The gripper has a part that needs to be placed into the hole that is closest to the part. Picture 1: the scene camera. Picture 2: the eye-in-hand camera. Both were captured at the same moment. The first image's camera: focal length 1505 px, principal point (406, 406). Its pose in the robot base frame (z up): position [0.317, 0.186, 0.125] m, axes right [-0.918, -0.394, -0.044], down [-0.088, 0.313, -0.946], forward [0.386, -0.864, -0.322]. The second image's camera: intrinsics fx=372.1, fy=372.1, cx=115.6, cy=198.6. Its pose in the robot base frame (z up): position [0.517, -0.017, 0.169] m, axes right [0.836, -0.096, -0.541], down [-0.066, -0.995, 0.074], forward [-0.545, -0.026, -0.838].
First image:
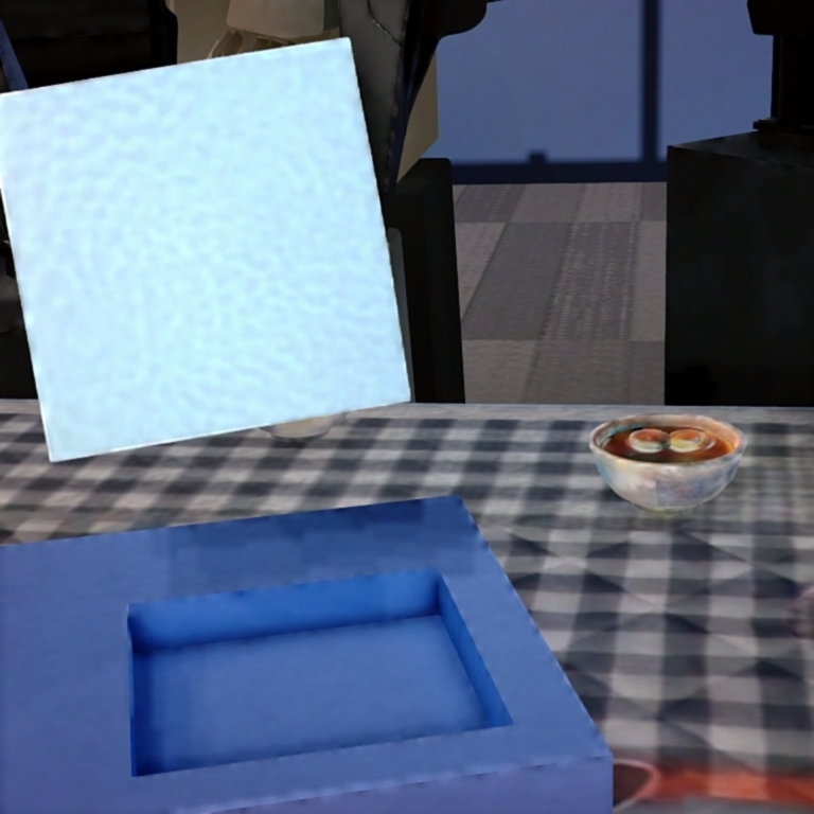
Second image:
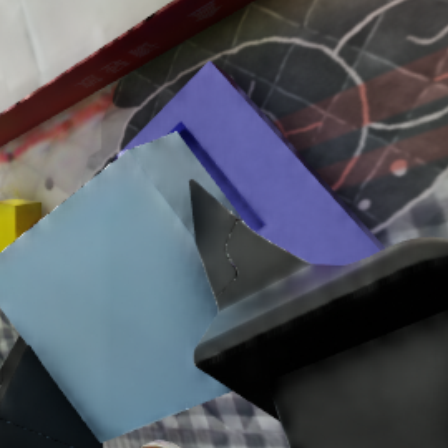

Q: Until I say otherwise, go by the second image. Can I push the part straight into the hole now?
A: Not yet. Tilt the part's back end 12.9° toward the top of the picture and 9.6° away from the viewer, pivoting on its leading end. Roll it 5.3° anticlockwise, as seen from its back end. Shift the part 10.5 mm toward the top of the picture and 11.5 mm away from the viewer. Then guide it straight in.
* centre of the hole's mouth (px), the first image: (303, 659)
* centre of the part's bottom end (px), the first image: (240, 418)
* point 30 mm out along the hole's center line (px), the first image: (292, 507)
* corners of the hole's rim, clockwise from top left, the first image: (126, 604), (437, 567), (515, 724), (130, 777)
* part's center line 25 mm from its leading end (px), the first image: (216, 282)
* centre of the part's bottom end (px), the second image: (162, 237)
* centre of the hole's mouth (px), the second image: (173, 209)
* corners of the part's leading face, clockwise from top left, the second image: (66, 216), (176, 130), (275, 262), (150, 329)
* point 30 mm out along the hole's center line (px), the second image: (145, 216)
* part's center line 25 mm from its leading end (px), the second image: (146, 262)
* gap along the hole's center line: 42.7 mm
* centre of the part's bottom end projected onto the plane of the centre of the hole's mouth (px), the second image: (200, 223)
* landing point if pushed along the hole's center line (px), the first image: (258, 630)
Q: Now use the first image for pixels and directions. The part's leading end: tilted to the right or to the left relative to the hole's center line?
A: right
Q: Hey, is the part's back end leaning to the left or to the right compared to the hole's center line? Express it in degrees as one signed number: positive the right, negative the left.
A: -5.3
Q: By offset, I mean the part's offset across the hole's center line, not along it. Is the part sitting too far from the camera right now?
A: Yes
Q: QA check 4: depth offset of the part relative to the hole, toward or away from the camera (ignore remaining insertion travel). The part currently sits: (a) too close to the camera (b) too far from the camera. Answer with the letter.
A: b
